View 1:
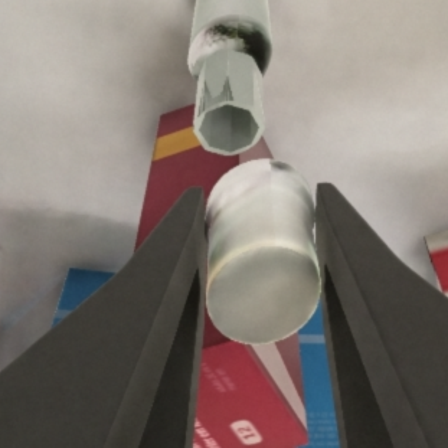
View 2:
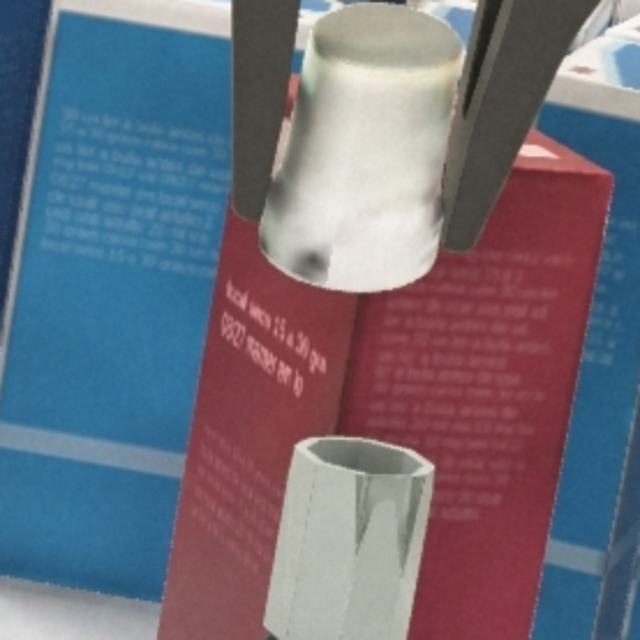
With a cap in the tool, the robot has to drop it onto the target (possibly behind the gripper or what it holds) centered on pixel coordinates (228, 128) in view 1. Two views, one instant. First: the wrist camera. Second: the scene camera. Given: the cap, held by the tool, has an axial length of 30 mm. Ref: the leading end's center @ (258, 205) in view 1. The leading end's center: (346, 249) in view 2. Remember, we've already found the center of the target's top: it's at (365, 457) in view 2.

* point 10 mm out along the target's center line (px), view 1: (228, 156)
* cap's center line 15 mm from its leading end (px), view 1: (260, 245)
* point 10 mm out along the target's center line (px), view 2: (379, 378)
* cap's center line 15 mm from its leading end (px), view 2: (367, 142)
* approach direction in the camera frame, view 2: [-0.15, 0.96, 0.22]
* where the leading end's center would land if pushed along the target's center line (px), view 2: (312, 448)
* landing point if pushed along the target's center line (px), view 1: (255, 128)

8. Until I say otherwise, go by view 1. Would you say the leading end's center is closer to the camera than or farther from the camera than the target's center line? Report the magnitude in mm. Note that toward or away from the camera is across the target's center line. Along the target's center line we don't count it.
0 mm

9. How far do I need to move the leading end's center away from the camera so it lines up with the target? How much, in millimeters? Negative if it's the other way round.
0

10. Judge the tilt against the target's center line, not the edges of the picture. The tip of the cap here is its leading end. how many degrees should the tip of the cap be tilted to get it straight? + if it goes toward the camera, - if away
+18°
